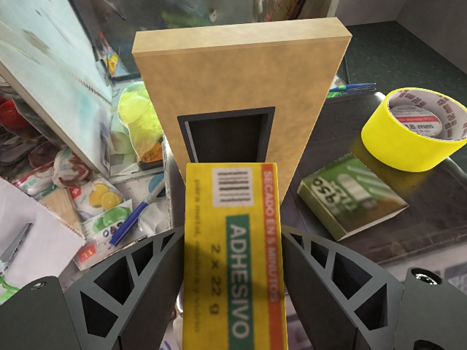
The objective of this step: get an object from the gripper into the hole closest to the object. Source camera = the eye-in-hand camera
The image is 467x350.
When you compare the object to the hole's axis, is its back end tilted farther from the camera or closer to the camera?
Farther

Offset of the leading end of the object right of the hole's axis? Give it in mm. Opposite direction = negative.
-1

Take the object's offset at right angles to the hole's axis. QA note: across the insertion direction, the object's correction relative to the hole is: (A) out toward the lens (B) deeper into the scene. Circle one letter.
A

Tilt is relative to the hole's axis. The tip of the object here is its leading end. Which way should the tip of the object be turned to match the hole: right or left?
Left

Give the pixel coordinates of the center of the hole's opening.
(228, 152)

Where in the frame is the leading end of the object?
(230, 173)

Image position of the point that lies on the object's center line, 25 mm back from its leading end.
(232, 217)

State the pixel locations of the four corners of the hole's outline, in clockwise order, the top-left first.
(184, 121), (268, 113), (258, 173), (200, 180)

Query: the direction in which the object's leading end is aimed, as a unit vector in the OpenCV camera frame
[-0.04, -0.98, 0.20]

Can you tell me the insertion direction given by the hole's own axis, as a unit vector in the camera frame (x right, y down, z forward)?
[-0.13, -0.84, 0.53]

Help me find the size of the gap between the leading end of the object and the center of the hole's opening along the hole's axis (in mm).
14

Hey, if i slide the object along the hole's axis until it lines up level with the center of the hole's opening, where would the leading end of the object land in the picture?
(227, 154)

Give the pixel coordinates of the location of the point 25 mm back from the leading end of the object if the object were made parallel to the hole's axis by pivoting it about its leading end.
(236, 213)
